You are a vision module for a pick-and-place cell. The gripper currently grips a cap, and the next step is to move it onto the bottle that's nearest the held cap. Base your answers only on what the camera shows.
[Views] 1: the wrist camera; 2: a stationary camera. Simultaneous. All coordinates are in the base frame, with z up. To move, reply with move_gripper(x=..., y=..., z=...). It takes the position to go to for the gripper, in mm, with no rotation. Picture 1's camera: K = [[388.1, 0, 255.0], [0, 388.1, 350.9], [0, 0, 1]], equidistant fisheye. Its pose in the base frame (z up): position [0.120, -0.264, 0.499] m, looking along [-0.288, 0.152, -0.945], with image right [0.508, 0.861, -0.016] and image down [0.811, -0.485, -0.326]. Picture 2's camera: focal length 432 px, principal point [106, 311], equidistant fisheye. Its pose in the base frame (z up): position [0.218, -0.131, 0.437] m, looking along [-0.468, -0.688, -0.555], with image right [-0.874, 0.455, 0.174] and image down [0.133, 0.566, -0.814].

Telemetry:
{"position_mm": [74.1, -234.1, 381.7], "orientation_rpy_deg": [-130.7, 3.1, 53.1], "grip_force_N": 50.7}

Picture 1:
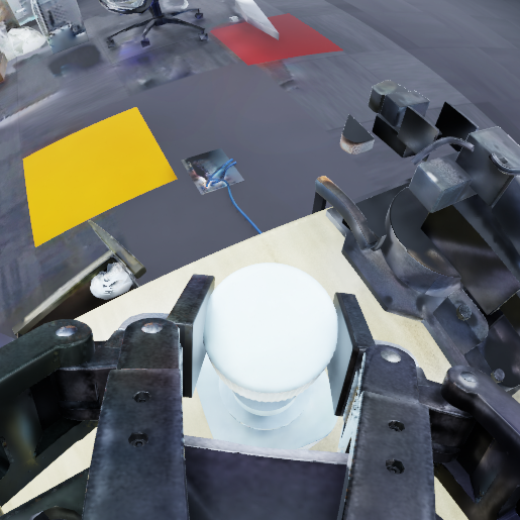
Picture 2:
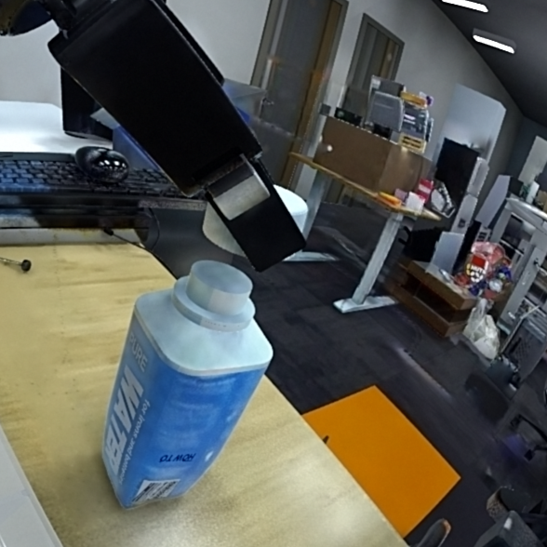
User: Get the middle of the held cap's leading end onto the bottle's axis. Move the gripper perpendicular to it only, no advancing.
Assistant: move_gripper(x=78.7, y=-237.7, z=381.7)
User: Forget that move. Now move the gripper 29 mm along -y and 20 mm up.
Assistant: move_gripper(x=74.1, y=-263.1, z=401.7)
